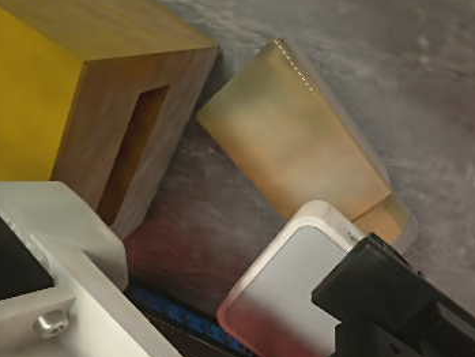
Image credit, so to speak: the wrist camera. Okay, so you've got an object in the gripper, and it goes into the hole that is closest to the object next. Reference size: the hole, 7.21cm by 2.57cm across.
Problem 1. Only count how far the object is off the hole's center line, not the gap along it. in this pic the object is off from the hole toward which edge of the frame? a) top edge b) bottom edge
b
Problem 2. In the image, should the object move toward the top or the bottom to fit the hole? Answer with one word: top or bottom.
top
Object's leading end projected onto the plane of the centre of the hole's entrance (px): x=118, y=173
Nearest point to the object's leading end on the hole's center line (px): x=262, y=251
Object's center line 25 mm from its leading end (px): x=305, y=292
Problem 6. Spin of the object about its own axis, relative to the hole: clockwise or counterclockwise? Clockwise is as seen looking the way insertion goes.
Clockwise
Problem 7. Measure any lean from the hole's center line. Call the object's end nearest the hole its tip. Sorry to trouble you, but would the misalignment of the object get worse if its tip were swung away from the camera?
Yes
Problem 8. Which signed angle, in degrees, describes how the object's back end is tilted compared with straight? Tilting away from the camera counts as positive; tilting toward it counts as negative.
-2°
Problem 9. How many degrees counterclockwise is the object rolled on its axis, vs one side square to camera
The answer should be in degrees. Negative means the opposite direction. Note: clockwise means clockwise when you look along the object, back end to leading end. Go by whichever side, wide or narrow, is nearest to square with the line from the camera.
+30
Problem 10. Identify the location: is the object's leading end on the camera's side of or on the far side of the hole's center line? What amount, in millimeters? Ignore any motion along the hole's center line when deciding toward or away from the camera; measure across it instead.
Camera's side, 4.3 mm
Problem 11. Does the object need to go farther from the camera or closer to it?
Farther from the camera, by 4.3 mm.
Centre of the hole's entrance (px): x=124, y=169
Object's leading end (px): x=260, y=256
